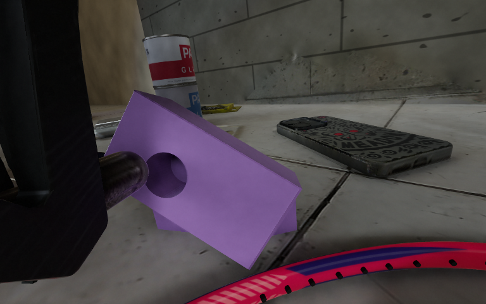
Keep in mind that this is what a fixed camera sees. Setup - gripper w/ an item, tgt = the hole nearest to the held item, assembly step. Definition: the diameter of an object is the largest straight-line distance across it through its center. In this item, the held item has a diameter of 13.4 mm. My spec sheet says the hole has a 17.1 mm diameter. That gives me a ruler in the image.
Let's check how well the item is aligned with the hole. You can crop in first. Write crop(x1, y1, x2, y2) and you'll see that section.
crop(70, 90, 210, 230)
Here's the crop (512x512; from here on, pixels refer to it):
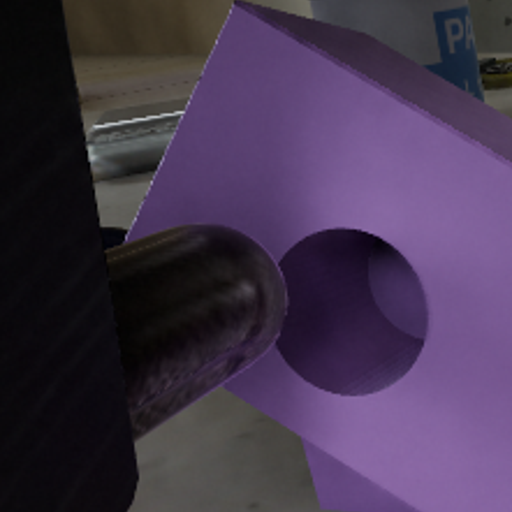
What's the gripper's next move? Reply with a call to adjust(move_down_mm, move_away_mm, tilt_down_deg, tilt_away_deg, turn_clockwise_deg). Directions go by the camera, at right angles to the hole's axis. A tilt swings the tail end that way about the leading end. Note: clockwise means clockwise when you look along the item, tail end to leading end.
adjust(6.0, -4.1, -7, -3, 0)
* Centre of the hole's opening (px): (346, 313)
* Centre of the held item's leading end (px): (232, 287)
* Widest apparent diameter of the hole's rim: 171 px
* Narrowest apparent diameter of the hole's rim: 157 px
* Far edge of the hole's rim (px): (273, 339)
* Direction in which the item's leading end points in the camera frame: [0.14, -0.23, 0.96]
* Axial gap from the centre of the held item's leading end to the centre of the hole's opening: 9.3 mm
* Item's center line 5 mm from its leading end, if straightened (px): (195, 297)
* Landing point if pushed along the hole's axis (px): (289, 270)
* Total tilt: 7°
